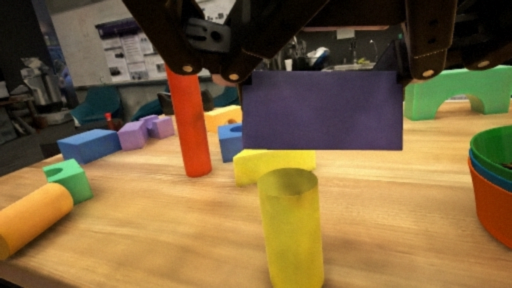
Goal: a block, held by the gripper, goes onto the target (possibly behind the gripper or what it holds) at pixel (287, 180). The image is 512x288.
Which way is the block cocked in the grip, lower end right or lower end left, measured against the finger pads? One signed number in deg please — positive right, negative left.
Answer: -1
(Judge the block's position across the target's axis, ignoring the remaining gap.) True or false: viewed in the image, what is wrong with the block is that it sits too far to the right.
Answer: True
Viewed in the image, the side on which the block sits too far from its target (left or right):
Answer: Right
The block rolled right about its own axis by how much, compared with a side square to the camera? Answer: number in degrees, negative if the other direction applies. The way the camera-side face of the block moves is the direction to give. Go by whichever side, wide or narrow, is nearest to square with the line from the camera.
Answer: 10
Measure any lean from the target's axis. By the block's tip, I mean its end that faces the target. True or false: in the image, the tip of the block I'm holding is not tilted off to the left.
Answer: False
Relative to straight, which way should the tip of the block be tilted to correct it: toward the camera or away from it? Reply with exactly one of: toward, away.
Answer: away
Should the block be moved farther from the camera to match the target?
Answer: No
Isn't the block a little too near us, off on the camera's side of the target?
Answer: No
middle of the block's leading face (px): (308, 149)
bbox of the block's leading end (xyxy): [241, 148, 405, 151]
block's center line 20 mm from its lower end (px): (308, 116)
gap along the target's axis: 18.8 mm
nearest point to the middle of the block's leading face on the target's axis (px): (284, 152)
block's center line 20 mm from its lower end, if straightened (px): (306, 117)
